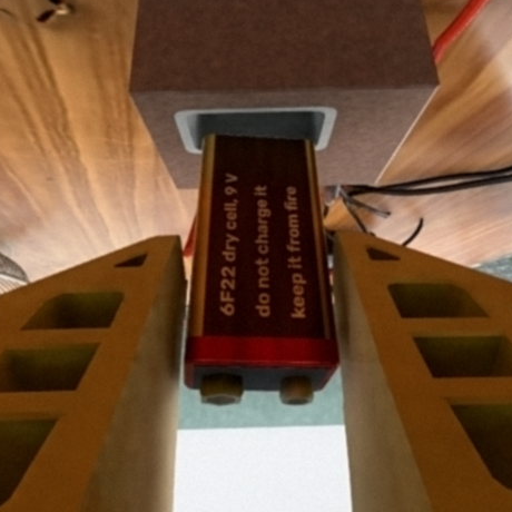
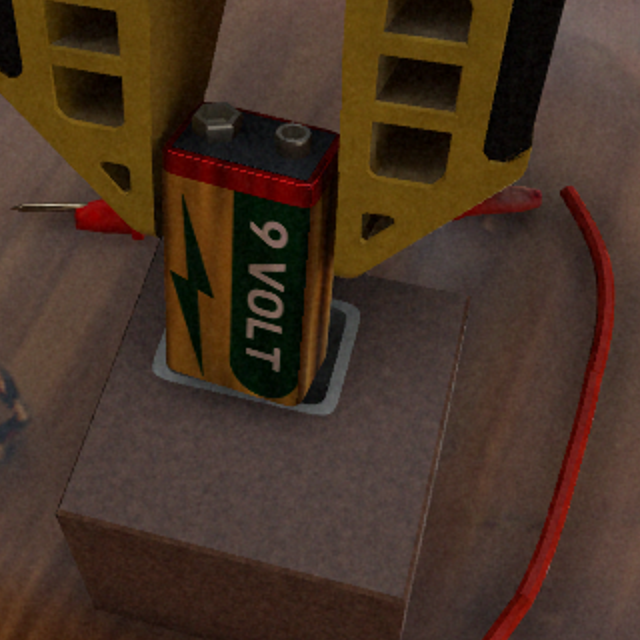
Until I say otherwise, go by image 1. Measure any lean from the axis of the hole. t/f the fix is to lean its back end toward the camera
false
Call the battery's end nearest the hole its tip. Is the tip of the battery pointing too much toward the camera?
No
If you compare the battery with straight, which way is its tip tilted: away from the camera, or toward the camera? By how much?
Away from the camera, 17 degrees
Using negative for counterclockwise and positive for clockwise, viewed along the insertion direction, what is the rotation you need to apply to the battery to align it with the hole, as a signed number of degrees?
-6°
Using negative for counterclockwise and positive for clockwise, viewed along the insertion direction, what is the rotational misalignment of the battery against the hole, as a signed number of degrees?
+6°
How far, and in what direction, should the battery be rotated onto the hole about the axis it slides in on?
6 degrees counterclockwise
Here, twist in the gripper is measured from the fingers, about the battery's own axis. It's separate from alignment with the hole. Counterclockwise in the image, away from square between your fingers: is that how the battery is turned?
No
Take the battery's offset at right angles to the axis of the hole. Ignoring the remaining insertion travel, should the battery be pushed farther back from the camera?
No.
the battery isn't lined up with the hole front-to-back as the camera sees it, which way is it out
back, away from the camera
